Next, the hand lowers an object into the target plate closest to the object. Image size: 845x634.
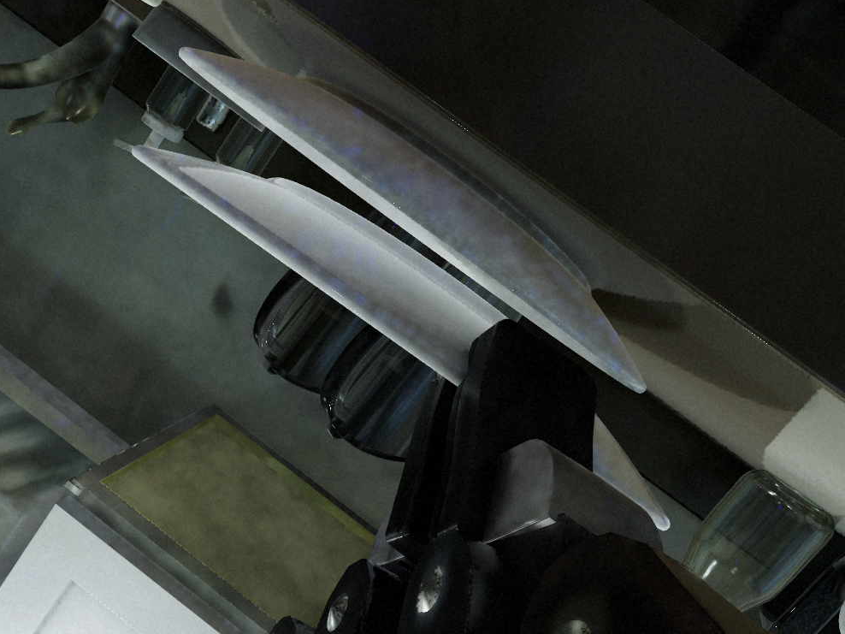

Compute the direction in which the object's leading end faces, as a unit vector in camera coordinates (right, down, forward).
[0.58, -0.81, 0.08]

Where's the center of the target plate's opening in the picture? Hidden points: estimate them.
[417, 235]

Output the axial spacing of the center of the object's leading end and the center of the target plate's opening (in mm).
17.2 mm

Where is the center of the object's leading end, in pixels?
[424, 296]

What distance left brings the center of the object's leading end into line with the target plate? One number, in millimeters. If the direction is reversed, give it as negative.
16.4

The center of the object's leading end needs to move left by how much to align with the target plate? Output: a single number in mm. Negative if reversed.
16.4

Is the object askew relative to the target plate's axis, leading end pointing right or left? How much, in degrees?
0°

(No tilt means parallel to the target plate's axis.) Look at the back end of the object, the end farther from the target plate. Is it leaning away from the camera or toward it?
Toward it

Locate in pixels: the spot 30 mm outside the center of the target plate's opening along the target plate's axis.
[375, 293]

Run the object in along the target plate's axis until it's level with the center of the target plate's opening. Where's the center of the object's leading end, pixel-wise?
[451, 259]

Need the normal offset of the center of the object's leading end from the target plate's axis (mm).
24.3 mm
